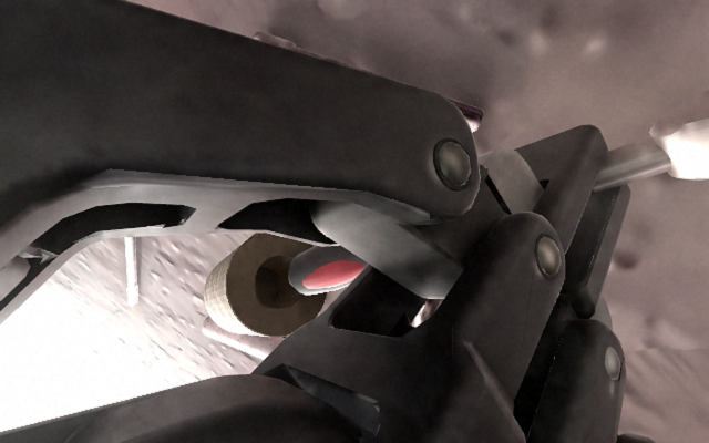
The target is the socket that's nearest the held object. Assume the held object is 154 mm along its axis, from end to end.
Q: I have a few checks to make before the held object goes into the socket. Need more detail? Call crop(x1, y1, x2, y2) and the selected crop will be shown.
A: crop(240, 210, 390, 360)
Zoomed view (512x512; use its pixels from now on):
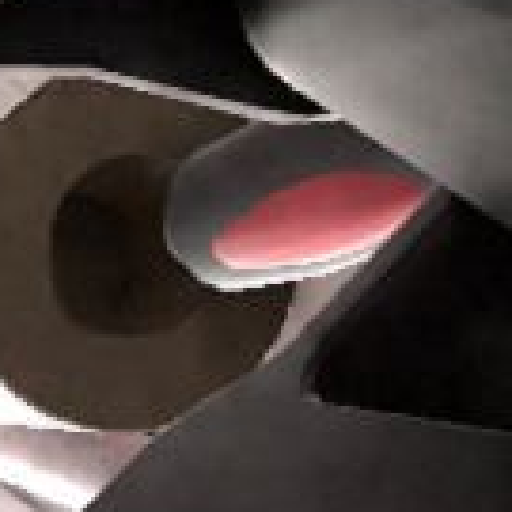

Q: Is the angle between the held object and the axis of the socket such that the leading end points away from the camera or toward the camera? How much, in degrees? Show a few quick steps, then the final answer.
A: If it were straight, the held object would be seen about 22° from end-on
It's seen about 35° from end-on
Its rear end leans 35 - 22 = 13° away from the camera, so its leading end points toward the camera
So: toward, 13 degrees

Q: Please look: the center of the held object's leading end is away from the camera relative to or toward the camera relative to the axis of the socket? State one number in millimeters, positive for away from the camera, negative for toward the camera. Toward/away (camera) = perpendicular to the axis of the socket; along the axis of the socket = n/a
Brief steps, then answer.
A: Leading end at [195, 228], socket at [139, 243]
Gap along the axis ≈ 3.3 mm
Pushed straight in, it lands at [185, 231]
Its miss has a component of 48.0 px away from the camera
Scale that way ≈ 7.76 px/mm
Offset = 48.0 / 7.76 = 6.2 mm
So: 6.2
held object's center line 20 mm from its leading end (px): [295, 193]
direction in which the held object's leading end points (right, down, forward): [-0.67, 0.30, 0.68]
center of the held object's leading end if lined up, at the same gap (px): [148, 240]
